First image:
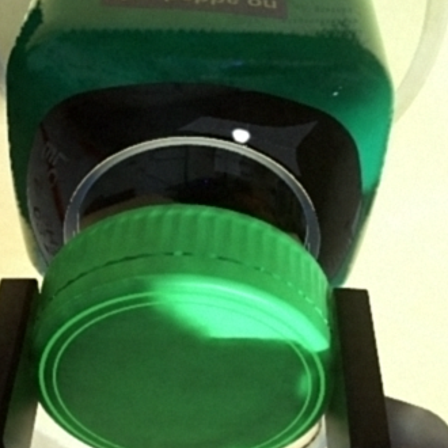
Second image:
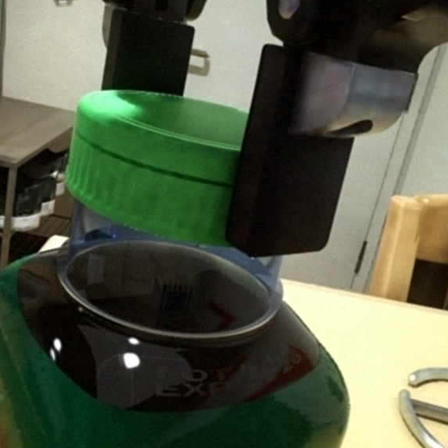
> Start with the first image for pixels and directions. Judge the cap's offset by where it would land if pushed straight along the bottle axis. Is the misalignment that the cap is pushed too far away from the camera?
Yes
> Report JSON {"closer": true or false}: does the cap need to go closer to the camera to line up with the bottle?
{"closer": true}
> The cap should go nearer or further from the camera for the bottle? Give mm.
Nearer, 1 mm.
